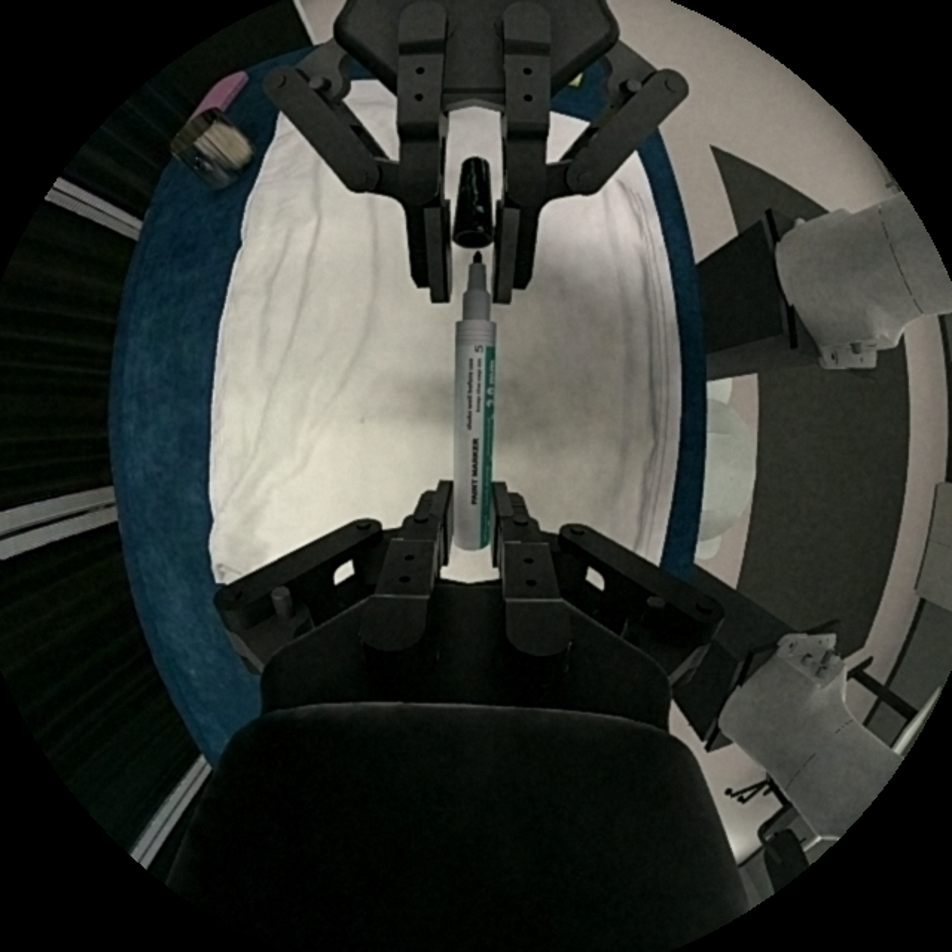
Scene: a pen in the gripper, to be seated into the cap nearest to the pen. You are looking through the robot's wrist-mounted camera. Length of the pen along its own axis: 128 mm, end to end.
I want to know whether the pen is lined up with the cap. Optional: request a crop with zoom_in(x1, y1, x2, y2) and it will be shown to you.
zoom_in(400, 200, 550, 350)
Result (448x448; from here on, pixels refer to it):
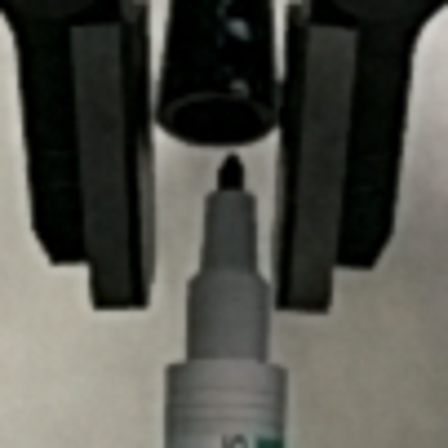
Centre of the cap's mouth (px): x=217, y=120
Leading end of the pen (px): x=231, y=154
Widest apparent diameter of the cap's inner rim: 88 px
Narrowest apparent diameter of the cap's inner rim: 42 px
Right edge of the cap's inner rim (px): x=261, y=122
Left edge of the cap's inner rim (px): x=172, y=120
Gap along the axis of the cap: 1 mm
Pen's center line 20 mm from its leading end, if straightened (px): x=228, y=280
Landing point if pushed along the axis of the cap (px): x=232, y=147
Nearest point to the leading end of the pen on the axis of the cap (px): x=216, y=127
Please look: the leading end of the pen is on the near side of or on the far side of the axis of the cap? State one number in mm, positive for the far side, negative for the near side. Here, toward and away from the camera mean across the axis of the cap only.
8
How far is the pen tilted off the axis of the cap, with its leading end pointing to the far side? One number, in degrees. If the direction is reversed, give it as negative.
-9
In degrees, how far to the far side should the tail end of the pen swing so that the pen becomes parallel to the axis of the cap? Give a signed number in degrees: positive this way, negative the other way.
-9
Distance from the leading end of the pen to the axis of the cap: 8 mm
